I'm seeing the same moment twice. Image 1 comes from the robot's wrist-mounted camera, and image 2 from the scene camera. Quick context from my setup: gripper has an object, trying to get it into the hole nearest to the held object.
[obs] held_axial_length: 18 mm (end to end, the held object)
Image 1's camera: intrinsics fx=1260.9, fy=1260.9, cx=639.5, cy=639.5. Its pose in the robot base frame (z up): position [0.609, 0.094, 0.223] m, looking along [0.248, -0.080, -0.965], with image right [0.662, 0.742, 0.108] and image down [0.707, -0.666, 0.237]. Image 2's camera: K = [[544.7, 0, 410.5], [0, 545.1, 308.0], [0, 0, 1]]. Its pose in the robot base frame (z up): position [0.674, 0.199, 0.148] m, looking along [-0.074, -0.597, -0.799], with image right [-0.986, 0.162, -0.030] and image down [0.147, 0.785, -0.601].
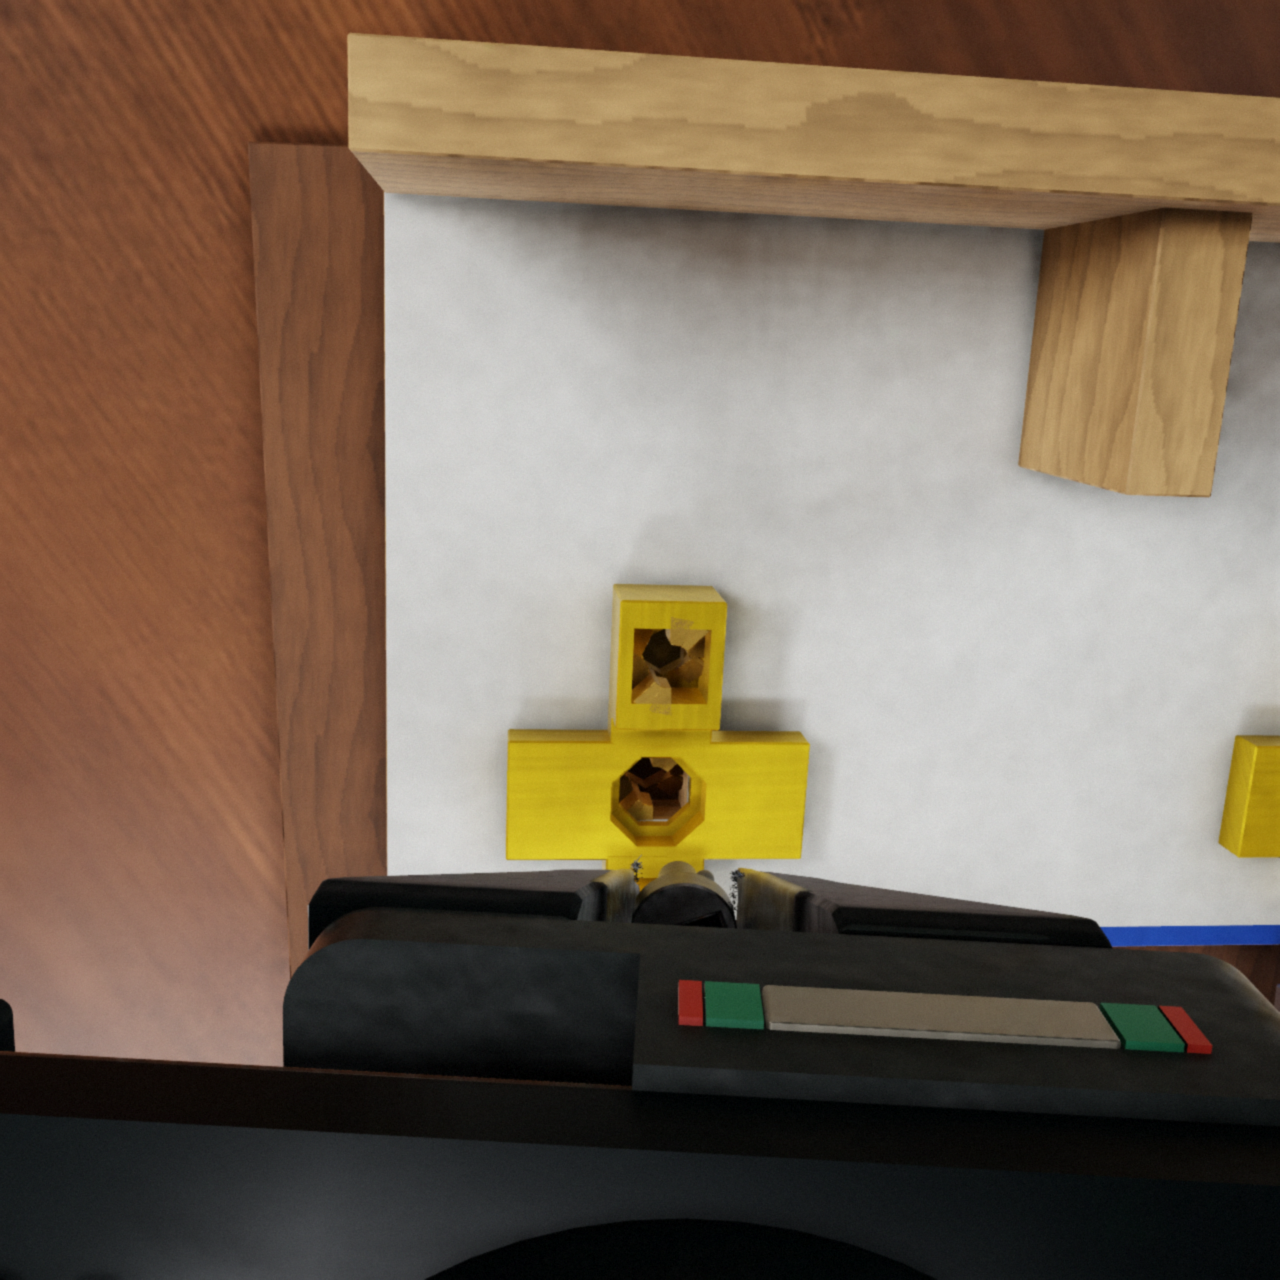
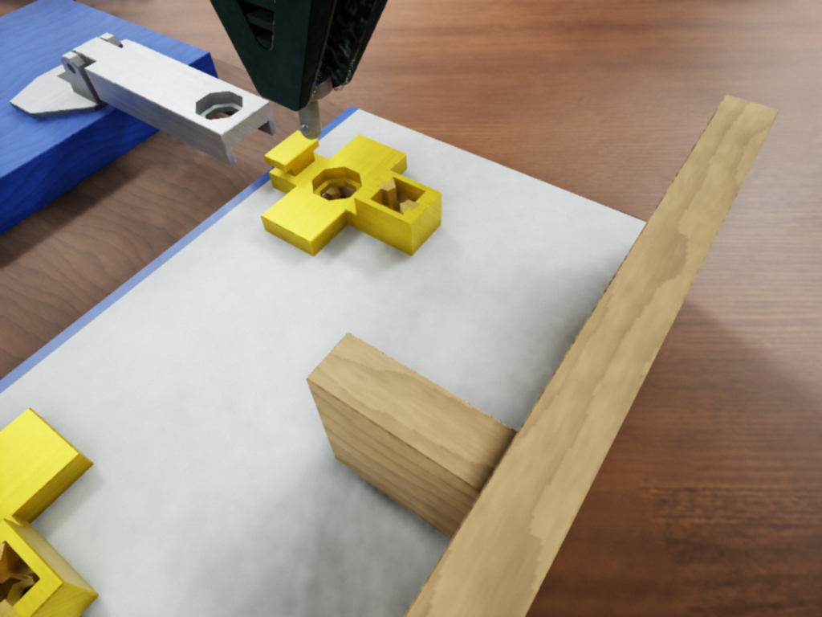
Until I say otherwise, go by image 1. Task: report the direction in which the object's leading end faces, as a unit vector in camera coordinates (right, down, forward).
[-0.02, -0.25, 0.97]
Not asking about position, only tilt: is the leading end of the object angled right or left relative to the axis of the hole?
right
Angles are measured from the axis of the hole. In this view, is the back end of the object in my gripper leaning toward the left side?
Yes
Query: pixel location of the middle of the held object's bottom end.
(677, 875)
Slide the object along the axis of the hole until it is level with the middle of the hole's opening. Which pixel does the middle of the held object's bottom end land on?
(663, 834)
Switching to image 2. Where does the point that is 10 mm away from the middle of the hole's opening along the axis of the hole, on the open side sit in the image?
(332, 156)
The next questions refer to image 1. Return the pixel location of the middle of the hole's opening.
(658, 801)
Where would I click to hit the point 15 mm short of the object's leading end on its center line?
(682, 922)
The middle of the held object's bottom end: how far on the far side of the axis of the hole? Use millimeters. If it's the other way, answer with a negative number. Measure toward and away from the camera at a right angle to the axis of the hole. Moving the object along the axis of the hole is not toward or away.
5.6
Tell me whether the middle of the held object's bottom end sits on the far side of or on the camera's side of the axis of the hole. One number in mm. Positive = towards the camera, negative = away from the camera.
-5.6
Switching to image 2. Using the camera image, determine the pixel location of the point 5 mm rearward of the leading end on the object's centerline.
(310, 120)
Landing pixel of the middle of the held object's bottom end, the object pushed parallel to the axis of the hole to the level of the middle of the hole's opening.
(320, 178)
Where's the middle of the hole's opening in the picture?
(336, 183)
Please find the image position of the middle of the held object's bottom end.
(312, 136)
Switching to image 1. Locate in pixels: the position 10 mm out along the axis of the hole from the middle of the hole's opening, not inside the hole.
(666, 825)
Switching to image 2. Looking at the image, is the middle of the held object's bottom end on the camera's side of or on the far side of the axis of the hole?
far side
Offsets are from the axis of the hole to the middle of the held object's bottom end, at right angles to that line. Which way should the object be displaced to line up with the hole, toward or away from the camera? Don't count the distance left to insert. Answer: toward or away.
toward
